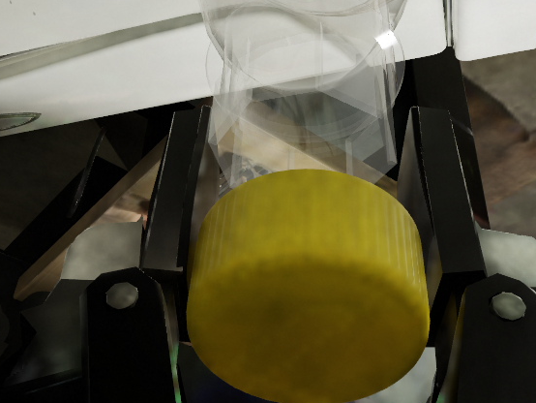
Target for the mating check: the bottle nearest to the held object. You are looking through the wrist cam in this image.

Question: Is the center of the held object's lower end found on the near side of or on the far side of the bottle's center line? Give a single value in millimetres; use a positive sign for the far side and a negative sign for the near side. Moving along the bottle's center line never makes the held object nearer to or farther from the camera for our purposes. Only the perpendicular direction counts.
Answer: 11
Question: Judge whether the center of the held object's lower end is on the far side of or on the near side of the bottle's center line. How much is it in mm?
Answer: Far side, 11 mm
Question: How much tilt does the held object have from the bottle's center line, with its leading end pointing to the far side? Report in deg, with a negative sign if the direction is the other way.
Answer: 10.5
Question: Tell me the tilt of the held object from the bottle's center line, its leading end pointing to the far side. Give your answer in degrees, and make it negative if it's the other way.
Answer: 10.5
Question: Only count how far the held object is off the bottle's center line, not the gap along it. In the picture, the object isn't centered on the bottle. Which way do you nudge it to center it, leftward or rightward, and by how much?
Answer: Leftward, 1 mm
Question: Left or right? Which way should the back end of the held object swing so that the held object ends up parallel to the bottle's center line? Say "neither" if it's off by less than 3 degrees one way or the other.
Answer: neither
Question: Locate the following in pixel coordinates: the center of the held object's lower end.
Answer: [307, 254]
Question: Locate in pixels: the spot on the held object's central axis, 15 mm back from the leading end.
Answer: [306, 330]
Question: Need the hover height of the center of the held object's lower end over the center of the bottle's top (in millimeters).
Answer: 11 mm
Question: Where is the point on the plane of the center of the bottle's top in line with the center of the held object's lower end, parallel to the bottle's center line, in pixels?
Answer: [307, 197]
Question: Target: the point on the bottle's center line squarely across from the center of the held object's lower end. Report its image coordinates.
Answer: [302, 211]
